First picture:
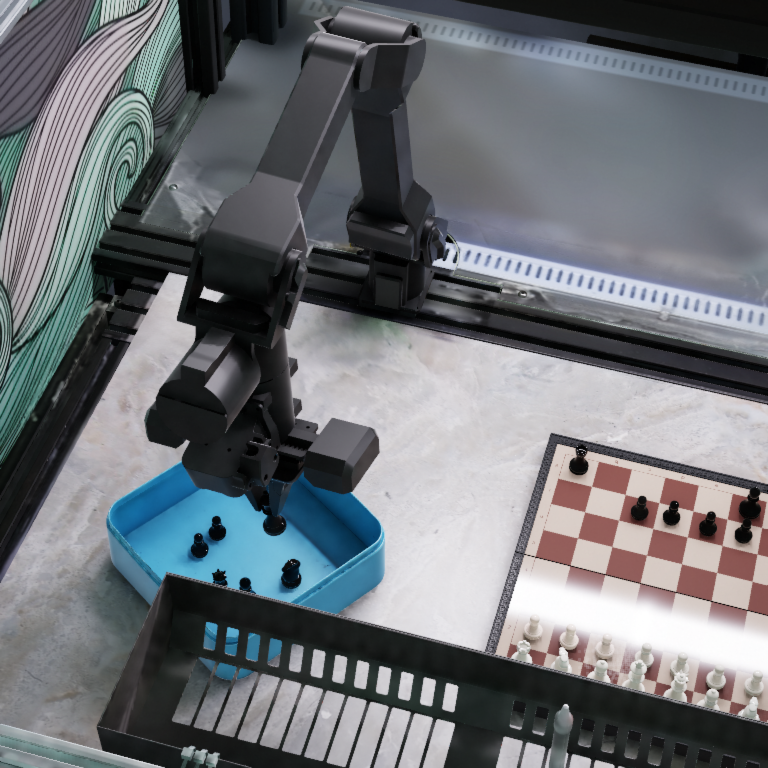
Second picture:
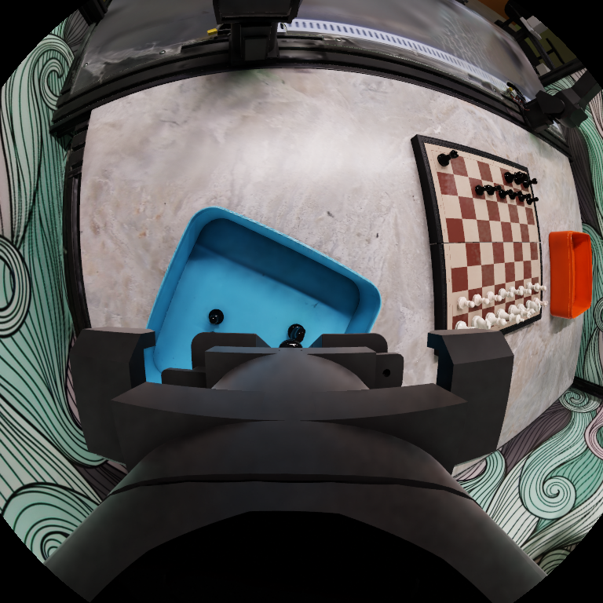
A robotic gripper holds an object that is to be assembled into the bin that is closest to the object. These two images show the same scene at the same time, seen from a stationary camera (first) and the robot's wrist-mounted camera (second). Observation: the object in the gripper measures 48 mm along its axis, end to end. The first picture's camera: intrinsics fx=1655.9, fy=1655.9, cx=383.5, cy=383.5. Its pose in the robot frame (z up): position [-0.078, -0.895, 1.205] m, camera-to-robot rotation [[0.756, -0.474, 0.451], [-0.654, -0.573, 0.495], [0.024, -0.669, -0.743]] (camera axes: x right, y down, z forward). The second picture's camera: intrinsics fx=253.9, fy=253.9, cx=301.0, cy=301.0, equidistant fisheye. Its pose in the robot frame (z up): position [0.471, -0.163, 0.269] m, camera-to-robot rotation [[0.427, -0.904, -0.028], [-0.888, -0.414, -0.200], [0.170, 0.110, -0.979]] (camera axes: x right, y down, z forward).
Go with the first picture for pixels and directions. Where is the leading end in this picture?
[275, 527]
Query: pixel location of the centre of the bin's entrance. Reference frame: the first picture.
[245, 521]
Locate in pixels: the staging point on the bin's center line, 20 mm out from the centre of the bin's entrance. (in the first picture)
[244, 507]
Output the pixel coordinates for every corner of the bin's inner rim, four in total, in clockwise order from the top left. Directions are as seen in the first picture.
[98, 512], [264, 411], [392, 531], [223, 646]
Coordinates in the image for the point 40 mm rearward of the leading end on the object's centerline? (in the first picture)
[267, 497]
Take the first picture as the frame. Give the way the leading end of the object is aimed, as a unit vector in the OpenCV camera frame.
[0.12, 0.67, 0.73]
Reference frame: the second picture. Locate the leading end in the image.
[290, 350]
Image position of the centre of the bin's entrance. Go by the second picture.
[252, 345]
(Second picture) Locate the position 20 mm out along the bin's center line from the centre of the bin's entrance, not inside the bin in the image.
[251, 353]
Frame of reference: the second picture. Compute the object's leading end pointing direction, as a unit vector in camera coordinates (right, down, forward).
[-0.03, -0.16, 0.99]
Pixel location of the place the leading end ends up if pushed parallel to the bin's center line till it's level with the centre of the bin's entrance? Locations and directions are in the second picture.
[288, 346]
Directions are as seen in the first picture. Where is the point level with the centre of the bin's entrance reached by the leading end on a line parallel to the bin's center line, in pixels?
[275, 535]
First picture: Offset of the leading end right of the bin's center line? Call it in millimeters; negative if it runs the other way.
+25.3
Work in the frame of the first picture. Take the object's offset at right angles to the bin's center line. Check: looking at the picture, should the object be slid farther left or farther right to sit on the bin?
Farther left
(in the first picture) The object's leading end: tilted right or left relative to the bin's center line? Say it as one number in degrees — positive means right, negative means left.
+8
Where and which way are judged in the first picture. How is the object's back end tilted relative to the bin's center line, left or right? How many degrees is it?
left, 8°
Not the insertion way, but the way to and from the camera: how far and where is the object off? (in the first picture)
16.2 mm too close to the camera
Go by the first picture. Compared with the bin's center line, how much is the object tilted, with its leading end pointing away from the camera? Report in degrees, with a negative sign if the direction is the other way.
-1
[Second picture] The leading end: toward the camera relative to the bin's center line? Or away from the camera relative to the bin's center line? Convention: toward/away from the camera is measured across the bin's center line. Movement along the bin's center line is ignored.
away
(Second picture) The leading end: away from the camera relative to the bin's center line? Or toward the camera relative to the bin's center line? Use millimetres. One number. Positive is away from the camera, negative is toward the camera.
+6.5
